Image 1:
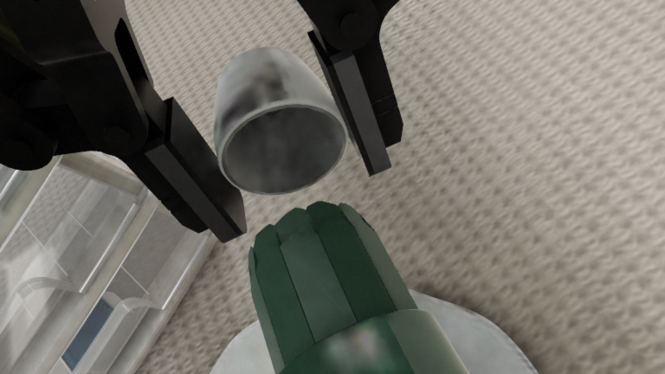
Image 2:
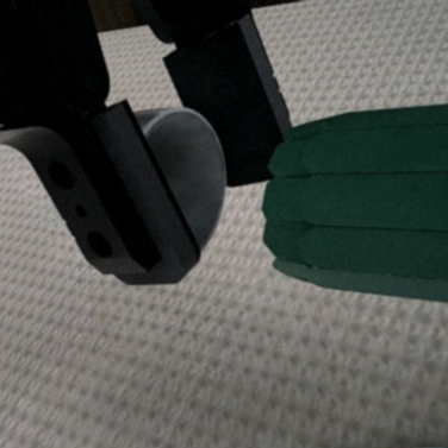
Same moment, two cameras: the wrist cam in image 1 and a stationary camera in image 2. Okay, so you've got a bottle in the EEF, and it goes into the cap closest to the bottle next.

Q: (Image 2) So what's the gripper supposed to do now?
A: Swing the bottle's rear end 2° toward the bottom of the picture and 4° toward the viewer, pivoting on its leading end. Shift the bottle 1.1 mm toward the top of the picture and 1.6 mm away from the viewer. Then push it straight in.
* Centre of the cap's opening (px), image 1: (285, 153)
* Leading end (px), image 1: (305, 240)
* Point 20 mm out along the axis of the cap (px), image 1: (303, 206)
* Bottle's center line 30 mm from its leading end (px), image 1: (353, 351)
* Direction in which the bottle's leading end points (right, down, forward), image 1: [-0.37, -0.71, 0.60]
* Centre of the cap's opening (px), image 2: (180, 190)
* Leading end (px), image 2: (294, 202)
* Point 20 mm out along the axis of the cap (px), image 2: (255, 194)
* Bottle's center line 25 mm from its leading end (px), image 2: (438, 204)
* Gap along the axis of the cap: 29.7 mm
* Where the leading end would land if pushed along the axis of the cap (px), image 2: (175, 195)
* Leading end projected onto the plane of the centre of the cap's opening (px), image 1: (279, 156)
